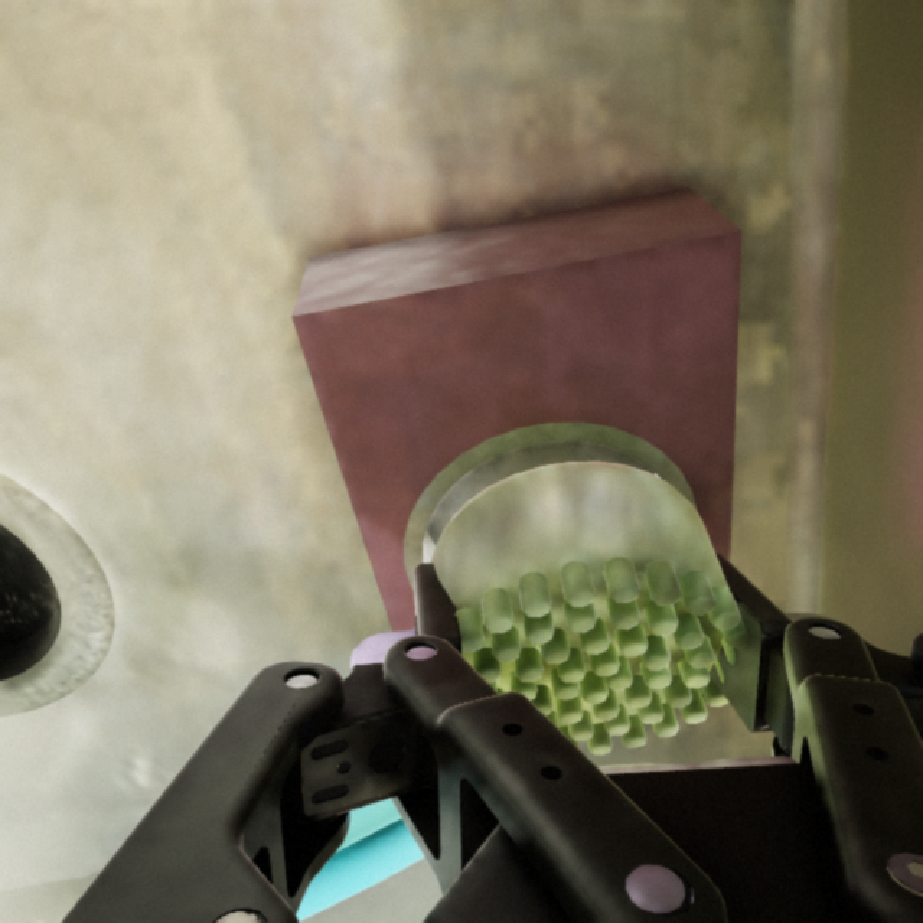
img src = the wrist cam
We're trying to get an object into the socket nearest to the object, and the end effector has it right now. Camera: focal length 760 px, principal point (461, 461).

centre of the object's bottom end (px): (563, 549)
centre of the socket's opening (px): (551, 549)
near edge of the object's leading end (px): (540, 461)
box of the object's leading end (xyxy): [436, 456, 692, 623]
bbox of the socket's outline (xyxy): [423, 440, 678, 639]
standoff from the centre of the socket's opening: 10 mm
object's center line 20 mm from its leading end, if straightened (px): (581, 612)
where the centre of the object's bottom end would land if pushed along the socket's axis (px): (556, 521)
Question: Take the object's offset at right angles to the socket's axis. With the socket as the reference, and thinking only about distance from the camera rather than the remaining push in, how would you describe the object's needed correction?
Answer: Further from the camera
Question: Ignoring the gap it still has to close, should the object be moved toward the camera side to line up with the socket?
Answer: No
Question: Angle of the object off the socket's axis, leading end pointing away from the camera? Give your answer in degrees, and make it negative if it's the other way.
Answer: -10
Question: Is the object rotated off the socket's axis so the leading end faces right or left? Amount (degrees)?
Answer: 3° right
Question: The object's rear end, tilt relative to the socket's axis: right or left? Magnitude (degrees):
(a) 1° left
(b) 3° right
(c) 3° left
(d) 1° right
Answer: c
